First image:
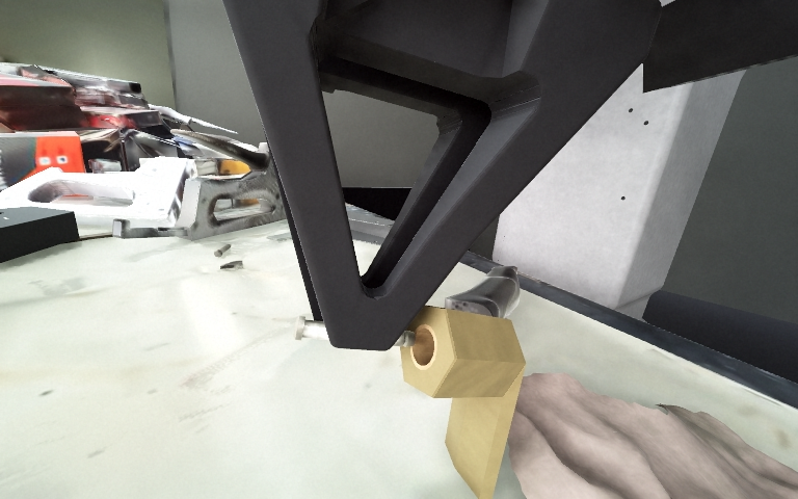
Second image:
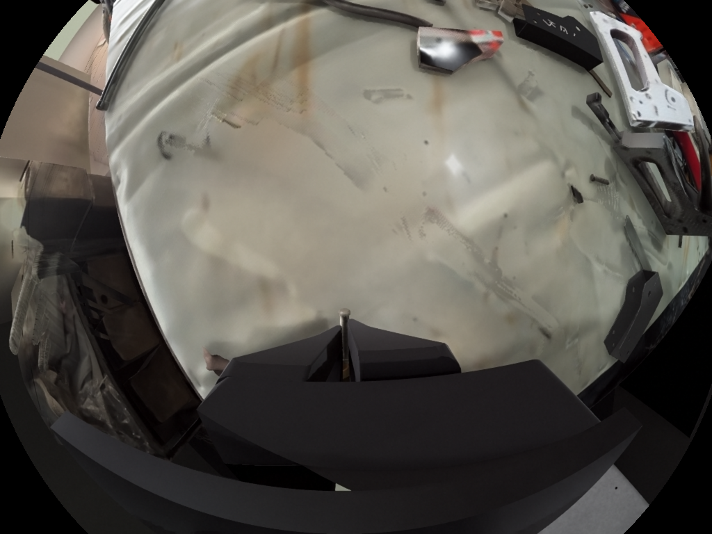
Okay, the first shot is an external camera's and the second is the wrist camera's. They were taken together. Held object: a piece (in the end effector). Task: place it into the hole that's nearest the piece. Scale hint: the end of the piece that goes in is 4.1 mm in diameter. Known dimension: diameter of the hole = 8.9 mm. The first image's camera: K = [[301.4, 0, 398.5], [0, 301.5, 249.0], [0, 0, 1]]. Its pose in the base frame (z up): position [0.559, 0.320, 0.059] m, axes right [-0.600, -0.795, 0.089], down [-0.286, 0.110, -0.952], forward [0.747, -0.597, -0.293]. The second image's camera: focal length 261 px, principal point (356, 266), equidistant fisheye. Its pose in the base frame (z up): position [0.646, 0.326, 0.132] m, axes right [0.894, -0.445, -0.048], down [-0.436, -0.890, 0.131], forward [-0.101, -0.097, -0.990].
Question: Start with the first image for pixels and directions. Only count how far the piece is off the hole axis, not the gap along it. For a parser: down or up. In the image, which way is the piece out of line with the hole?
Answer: up

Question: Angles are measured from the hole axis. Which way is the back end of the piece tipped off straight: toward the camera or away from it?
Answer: The back end is tipped away from the camera.

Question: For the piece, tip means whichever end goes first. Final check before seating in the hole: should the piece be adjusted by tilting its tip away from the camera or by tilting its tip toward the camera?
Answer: It should be adjusted by tilting its tip 16° away from the camera.

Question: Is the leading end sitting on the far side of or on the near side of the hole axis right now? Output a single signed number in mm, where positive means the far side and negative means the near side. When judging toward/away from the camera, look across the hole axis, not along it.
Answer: 3.4
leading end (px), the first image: (412, 339)
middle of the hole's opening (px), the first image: (422, 346)
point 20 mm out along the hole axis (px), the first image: (349, 340)
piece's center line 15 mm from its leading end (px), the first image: (355, 333)
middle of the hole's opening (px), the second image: (339, 364)
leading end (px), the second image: (346, 362)
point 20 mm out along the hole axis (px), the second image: (327, 336)
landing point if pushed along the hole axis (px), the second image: (347, 363)
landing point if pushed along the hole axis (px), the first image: (415, 339)

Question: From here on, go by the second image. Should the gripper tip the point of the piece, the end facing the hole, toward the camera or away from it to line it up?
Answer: Away from it

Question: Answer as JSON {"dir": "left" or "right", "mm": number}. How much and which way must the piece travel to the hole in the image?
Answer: {"dir": "left", "mm": 3.7}

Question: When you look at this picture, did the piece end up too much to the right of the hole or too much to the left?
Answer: right

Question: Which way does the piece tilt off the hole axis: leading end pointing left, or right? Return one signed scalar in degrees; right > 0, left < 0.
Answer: -16

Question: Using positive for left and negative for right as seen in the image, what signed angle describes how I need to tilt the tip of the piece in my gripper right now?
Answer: -16°
